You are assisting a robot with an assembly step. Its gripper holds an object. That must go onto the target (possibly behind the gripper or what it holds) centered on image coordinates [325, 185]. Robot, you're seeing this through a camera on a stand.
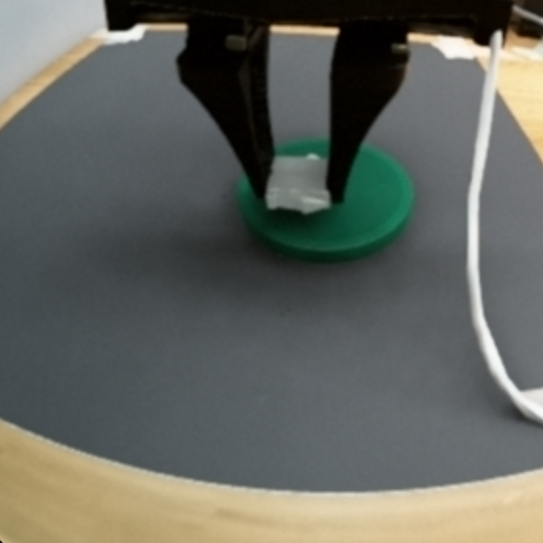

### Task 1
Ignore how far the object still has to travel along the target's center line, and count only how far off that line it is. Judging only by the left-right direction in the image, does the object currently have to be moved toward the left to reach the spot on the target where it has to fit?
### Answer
No

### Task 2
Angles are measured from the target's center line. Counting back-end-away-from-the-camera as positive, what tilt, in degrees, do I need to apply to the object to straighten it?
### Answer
3 degrees

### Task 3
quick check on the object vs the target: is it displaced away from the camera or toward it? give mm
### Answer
toward the camera, 15.9 mm

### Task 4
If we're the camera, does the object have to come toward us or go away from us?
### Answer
away from us
